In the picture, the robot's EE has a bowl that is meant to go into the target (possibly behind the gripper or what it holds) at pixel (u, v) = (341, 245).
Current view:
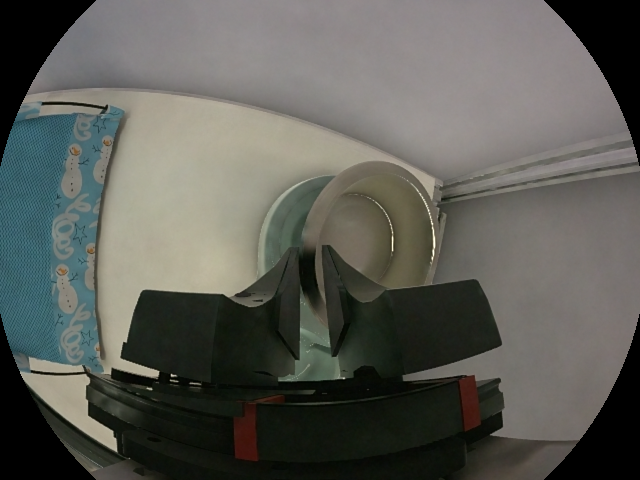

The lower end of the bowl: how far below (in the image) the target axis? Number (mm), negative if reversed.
0

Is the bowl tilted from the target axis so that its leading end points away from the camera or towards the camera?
towards

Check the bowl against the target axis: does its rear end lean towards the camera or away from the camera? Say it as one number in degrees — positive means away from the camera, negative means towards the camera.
13.8

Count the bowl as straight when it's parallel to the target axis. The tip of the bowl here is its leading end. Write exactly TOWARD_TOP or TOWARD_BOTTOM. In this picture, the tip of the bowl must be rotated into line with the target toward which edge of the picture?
TOWARD_BOTTOM

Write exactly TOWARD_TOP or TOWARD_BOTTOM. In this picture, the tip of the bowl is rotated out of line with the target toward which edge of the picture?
TOWARD_TOP
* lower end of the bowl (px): [354, 246]
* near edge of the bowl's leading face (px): [303, 242]
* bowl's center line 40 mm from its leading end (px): [384, 254]
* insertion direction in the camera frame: [-0.22, -0.01, 0.98]
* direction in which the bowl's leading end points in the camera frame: [-0.43, -0.11, 0.90]
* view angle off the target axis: 18.0°

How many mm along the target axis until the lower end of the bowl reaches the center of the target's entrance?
Hard to tell at this size: about 23 to 47 mm. A closer look would help.
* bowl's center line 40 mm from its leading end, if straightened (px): [374, 248]
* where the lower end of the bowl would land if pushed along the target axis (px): [342, 245]
